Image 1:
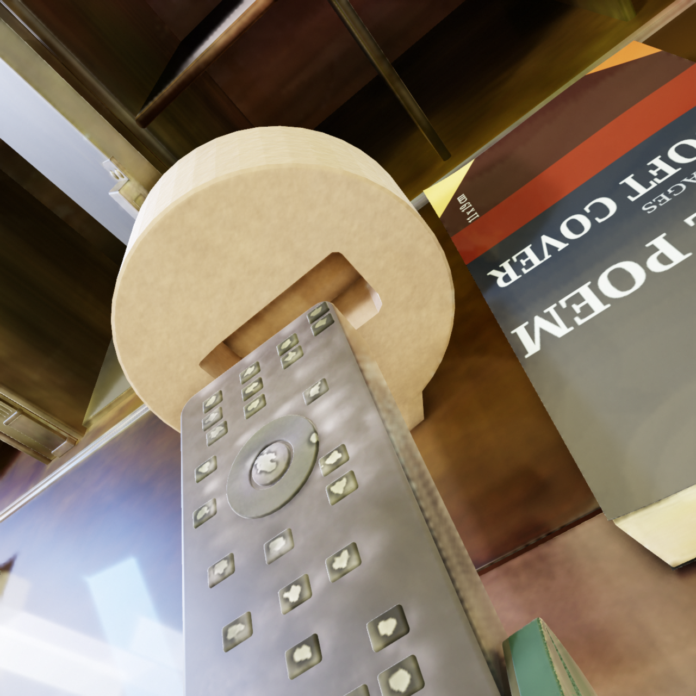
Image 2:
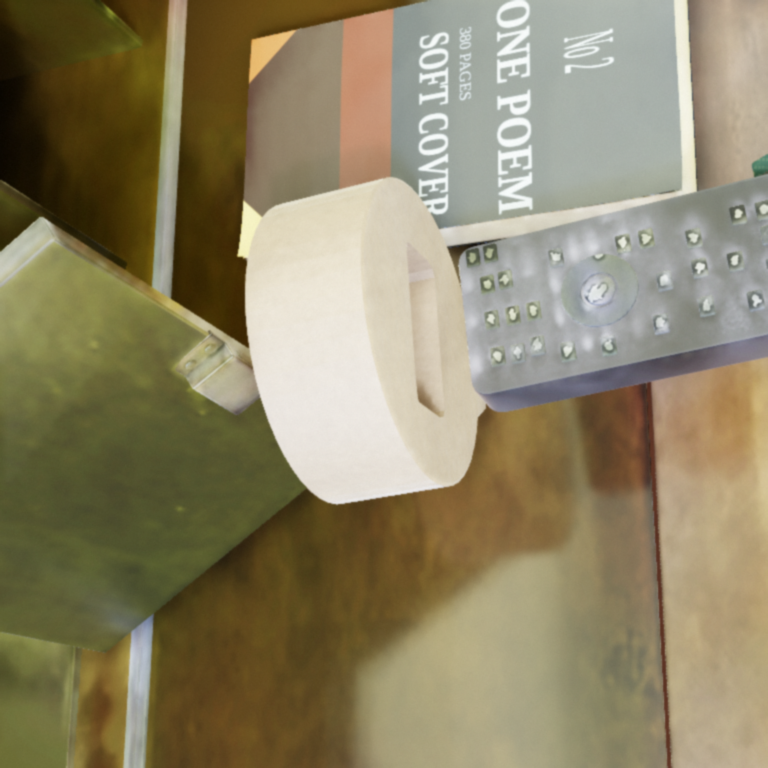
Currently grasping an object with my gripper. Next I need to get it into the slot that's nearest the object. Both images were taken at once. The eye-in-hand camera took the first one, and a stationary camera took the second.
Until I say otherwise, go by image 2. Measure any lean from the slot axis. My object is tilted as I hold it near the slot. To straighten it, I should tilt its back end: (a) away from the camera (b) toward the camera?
b
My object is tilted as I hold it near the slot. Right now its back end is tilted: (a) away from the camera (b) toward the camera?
a
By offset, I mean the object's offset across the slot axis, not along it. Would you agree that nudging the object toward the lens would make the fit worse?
Yes
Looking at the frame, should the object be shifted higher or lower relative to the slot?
Higher
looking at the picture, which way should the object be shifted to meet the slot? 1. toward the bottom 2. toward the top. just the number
2
